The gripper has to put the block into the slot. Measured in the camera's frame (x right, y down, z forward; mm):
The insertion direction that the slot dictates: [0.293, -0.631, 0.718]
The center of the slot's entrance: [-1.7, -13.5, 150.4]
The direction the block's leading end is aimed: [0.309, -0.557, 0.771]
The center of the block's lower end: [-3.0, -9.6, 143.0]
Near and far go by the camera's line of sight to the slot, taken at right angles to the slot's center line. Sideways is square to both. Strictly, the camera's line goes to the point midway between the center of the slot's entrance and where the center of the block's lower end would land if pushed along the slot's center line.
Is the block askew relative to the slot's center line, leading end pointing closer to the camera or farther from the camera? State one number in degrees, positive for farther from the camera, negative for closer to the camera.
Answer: 4.4

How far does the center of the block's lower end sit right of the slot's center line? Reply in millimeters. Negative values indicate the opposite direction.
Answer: 0.3

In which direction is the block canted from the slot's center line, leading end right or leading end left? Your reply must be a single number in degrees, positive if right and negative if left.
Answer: 2.9

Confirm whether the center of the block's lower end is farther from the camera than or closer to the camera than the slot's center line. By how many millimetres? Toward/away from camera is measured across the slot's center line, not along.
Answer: Closer, 2.2 mm
